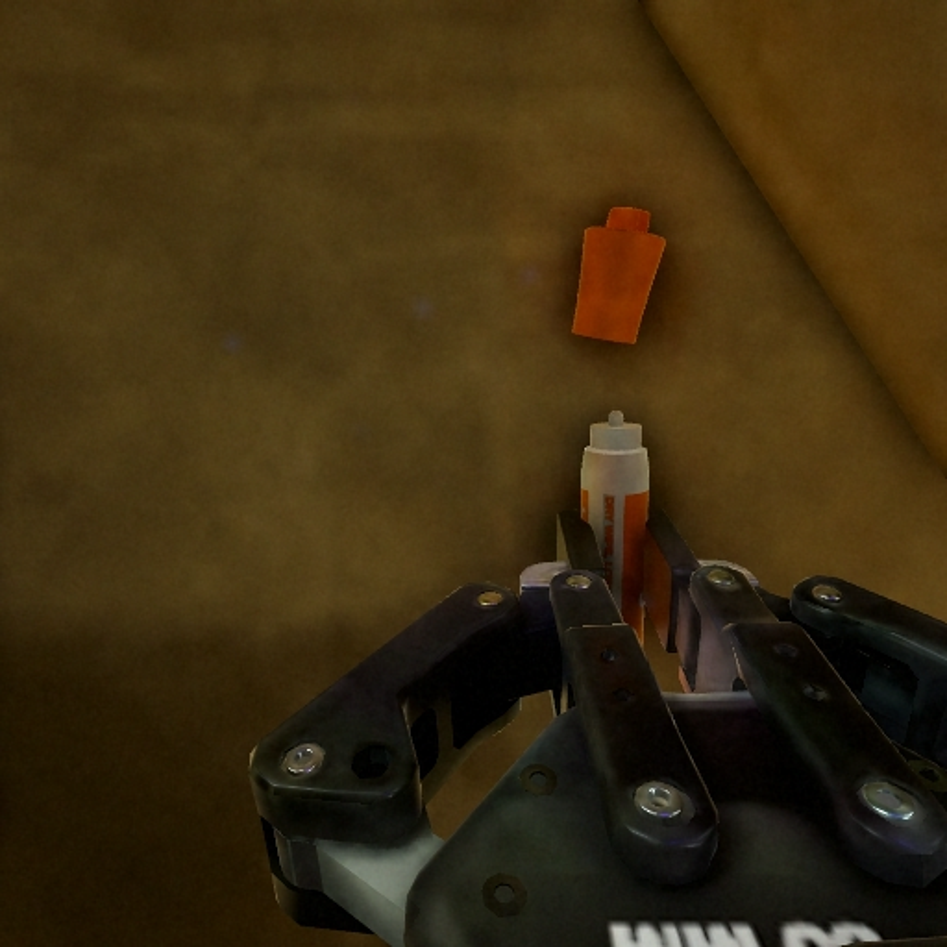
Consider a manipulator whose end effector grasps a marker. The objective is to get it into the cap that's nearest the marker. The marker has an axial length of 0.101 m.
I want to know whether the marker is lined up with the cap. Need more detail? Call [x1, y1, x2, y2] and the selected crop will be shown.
[490, 220, 820, 550]
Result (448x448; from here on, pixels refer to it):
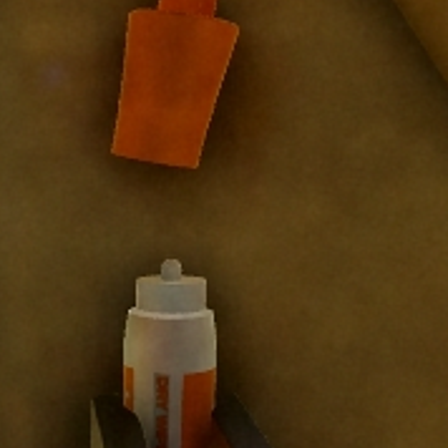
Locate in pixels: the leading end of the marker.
(171, 258)
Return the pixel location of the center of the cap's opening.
(154, 159)
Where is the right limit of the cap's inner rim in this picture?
(193, 166)
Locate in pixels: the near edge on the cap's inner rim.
(152, 162)
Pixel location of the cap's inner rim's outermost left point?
(115, 153)
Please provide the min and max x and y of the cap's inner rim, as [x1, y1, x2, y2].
[116, 152, 193, 167]
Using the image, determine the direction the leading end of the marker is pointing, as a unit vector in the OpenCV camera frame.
[-0.03, -0.98, -0.22]
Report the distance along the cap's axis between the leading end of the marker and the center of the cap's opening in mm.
17.2 mm
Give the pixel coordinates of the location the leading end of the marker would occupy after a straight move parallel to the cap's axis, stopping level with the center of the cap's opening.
(192, 165)
